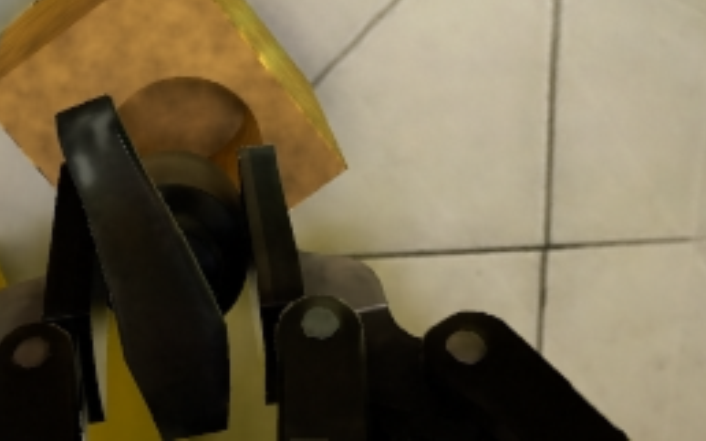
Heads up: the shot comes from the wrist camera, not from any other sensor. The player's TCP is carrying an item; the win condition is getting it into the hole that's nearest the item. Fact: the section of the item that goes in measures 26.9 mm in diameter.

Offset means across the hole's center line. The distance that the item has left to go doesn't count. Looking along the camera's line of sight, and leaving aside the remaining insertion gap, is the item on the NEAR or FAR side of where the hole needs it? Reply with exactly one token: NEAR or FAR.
FAR
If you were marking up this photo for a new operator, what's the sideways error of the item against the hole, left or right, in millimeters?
Left, 3 mm
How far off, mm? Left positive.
3 mm
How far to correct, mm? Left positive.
-3 mm
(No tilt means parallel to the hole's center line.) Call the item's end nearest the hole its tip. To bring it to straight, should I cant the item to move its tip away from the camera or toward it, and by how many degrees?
Tip toward the camera, 9°
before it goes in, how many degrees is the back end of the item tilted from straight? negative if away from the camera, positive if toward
+9°
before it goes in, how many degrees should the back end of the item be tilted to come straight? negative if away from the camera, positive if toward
-9°
